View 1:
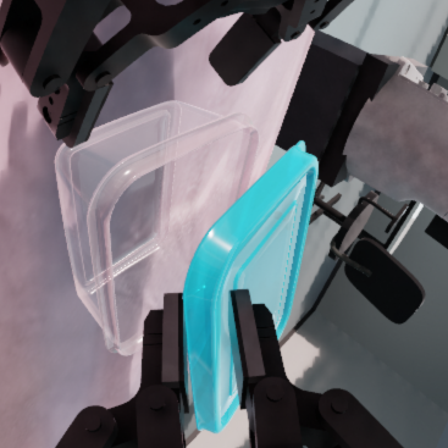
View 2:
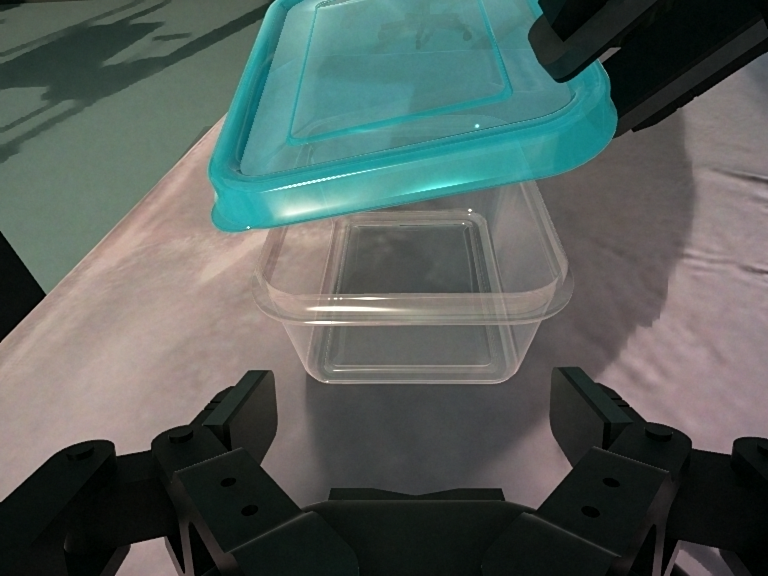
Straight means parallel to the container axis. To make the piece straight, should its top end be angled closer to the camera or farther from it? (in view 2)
It should be angled farther from the camera.
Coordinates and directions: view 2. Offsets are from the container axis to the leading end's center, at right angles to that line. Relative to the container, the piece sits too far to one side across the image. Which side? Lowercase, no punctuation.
left
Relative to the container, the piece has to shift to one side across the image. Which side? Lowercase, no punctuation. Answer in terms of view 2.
right
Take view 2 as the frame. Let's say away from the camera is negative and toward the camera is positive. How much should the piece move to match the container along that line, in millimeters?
+4.7 mm
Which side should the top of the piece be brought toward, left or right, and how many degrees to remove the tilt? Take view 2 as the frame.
Right, 11°
